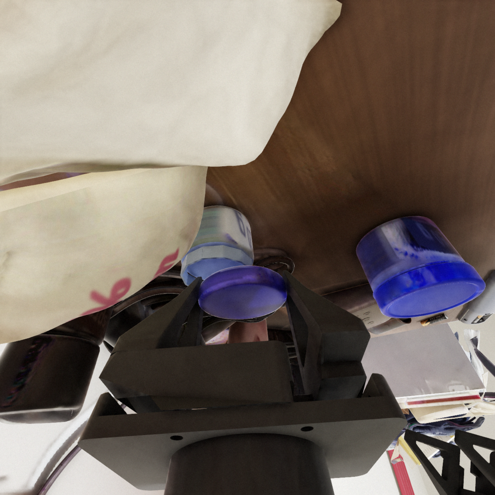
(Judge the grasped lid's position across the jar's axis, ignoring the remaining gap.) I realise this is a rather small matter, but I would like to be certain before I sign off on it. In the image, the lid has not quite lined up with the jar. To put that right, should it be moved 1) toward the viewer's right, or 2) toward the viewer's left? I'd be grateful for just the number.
2

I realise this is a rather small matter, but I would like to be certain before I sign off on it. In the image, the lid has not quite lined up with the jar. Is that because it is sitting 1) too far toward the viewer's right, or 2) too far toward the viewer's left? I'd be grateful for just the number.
1

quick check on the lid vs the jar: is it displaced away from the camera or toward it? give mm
toward the camera, 5.0 mm

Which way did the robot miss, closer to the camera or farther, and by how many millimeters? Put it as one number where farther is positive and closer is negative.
-5.0 mm

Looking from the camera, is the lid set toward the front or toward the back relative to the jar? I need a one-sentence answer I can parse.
It is set toward the front.
